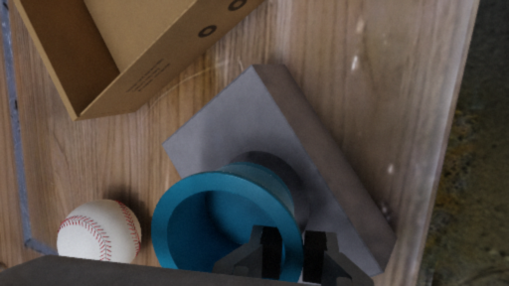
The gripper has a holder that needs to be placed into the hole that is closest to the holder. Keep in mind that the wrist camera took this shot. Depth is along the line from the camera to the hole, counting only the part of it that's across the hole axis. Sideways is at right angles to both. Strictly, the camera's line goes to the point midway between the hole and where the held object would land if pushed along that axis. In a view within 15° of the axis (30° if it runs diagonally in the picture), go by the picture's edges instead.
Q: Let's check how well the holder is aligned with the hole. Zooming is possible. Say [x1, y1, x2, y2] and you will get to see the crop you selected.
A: [150, 46, 390, 286]
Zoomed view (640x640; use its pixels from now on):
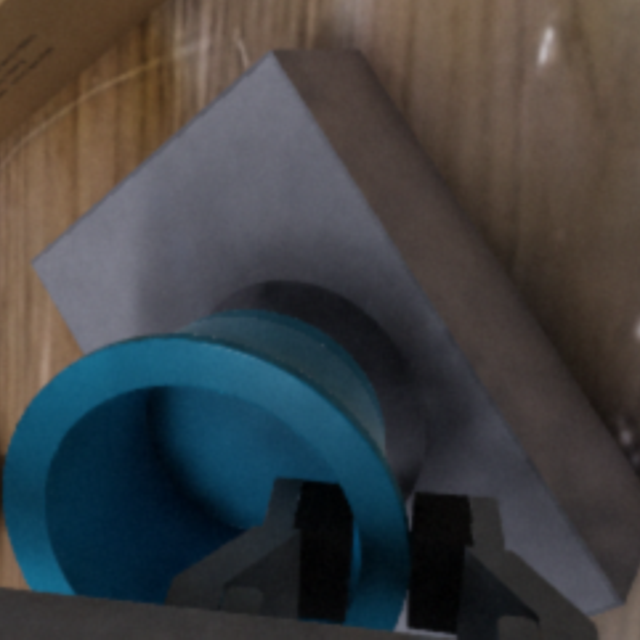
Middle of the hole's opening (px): x=296, y=413
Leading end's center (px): x=259, y=426
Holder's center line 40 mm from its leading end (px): x=200, y=529
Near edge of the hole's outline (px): x=397, y=347
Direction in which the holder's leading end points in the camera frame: [0.25, -0.30, 0.92]
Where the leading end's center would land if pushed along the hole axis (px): x=307, y=395

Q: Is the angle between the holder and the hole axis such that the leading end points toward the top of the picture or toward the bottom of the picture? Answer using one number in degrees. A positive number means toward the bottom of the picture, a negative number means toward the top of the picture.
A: -14

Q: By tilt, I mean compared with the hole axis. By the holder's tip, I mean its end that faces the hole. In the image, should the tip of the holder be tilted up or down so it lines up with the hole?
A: down

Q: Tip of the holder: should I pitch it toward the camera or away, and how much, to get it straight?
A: Toward, 8°

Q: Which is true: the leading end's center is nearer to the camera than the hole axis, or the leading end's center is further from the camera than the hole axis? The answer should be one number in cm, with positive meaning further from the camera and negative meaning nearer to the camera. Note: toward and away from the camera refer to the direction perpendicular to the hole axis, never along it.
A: -0.53

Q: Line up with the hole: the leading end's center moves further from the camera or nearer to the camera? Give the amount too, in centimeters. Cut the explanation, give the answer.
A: Further, 0.53 cm
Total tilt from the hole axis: 16 deg
